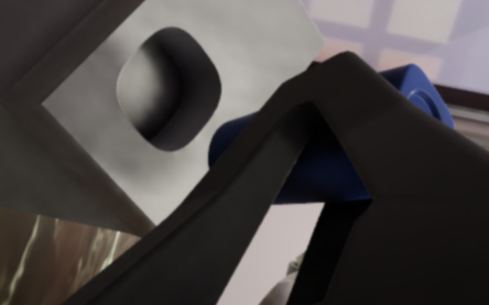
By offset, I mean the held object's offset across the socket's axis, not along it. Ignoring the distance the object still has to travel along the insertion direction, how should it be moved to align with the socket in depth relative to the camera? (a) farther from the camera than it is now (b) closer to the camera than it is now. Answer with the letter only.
b
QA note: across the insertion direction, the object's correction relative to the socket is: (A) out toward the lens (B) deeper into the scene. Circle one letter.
A
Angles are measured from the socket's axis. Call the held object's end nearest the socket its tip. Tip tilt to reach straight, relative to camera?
4° away from the camera.
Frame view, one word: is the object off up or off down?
down
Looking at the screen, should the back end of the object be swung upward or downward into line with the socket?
downward
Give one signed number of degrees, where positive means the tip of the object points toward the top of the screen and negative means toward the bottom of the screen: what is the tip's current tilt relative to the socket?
-14
